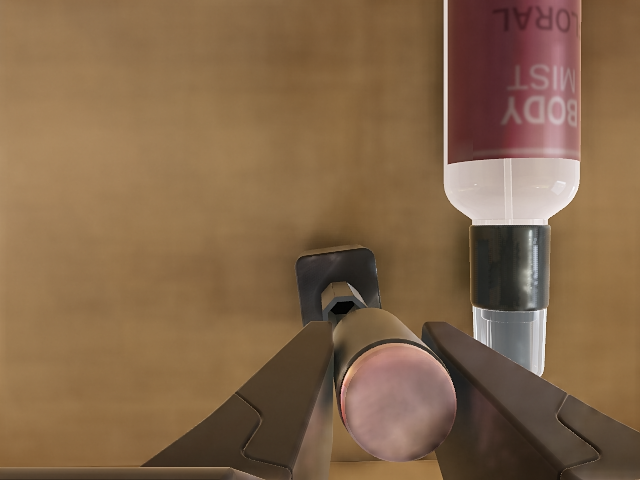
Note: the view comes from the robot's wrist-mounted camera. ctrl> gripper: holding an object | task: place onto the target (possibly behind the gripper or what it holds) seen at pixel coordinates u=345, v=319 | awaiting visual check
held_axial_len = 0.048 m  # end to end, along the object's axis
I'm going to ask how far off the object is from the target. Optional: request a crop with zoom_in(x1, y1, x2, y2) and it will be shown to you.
zoom_in(260, 240, 440, 420)
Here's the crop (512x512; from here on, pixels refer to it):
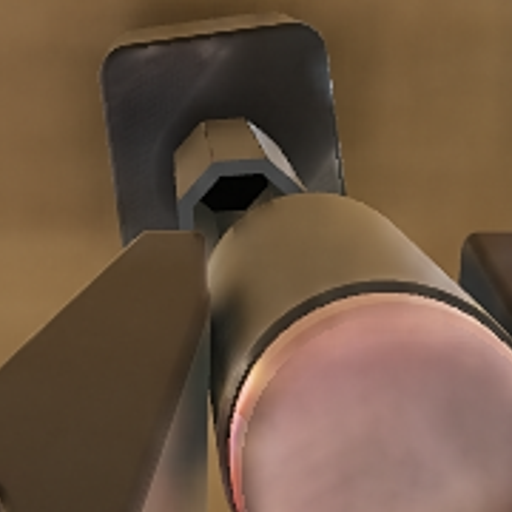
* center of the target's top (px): (244, 225)
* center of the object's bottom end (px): (313, 307)
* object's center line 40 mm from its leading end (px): (379, 436)
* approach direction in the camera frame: [-0.01, -0.02, 1.00]
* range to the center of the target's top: 15.5 cm
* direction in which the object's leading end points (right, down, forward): [0.00, 0.02, 1.00]
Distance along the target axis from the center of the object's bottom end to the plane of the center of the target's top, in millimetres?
Hard to tell from nearly end-on: probably 26 to 43 mm. A side view would settle it.
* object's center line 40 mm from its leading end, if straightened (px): (387, 473)
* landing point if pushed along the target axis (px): (283, 240)
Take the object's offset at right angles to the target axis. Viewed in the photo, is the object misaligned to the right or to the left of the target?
Right
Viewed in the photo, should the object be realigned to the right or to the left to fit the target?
Left
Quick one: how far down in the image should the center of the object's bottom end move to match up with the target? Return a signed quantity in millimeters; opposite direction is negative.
-1.4
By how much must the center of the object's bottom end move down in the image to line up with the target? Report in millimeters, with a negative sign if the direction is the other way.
-1.4
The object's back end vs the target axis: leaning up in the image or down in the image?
up
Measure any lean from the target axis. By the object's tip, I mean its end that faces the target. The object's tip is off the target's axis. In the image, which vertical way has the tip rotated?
Down
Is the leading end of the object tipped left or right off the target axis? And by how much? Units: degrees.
right, 0.5°
